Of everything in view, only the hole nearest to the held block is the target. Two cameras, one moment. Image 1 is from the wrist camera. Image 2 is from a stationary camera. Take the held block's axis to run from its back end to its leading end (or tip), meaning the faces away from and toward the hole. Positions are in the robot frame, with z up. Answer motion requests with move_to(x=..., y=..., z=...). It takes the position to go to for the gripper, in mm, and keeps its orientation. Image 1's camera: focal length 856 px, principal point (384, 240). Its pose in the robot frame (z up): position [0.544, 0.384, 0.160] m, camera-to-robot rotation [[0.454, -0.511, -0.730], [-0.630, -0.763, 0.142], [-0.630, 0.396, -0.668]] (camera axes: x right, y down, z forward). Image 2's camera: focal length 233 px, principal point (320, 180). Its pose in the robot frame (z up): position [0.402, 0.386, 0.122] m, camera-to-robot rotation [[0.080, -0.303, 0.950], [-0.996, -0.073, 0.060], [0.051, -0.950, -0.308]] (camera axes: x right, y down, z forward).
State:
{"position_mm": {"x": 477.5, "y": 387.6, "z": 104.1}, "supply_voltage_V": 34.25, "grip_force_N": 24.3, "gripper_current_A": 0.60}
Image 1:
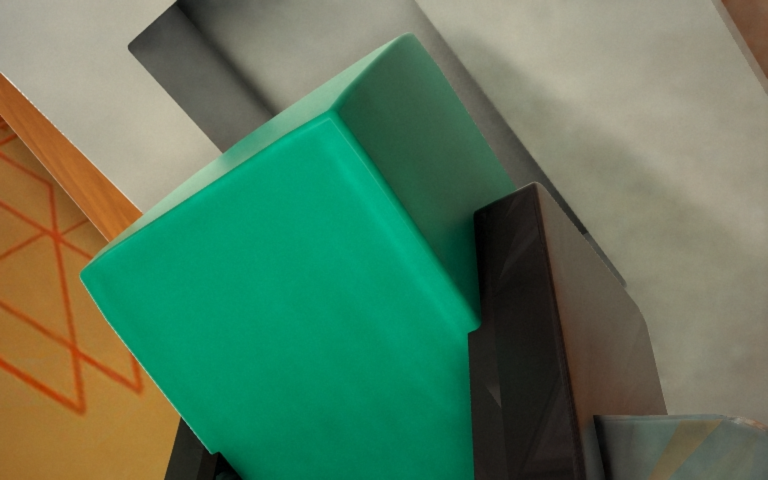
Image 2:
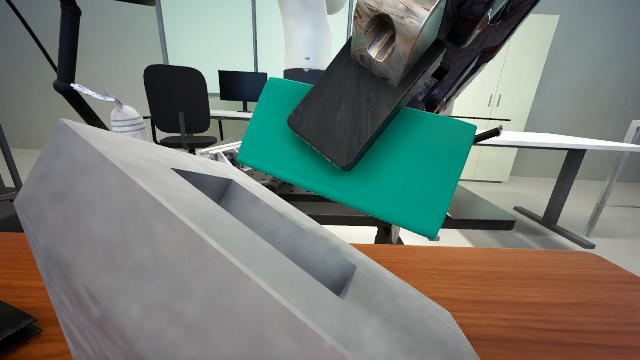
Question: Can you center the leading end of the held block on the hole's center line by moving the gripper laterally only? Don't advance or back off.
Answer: move_to(x=479.9, y=399.4, z=109.6)
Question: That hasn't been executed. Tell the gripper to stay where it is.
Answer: move_to(x=477.5, y=387.6, z=104.1)
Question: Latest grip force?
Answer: 24.3 N
